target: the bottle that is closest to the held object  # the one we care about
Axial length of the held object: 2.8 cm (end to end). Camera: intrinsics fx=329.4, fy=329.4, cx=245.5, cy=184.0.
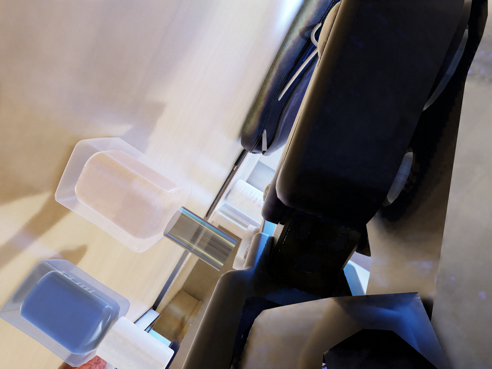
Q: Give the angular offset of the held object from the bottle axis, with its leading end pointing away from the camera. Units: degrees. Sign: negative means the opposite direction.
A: 6
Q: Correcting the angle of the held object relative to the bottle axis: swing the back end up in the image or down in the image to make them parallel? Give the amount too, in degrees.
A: Down, 10°
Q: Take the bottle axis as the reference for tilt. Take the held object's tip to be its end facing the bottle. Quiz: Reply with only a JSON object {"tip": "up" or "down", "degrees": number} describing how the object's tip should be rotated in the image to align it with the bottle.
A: {"tip": "up", "degrees": 10}
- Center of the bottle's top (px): (228, 255)
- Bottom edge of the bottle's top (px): (219, 271)
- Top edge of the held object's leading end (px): (249, 224)
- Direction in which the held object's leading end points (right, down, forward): [-0.93, -0.35, 0.13]
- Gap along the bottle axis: 2.0 mm
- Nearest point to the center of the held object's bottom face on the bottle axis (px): (233, 258)
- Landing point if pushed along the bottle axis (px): (236, 243)
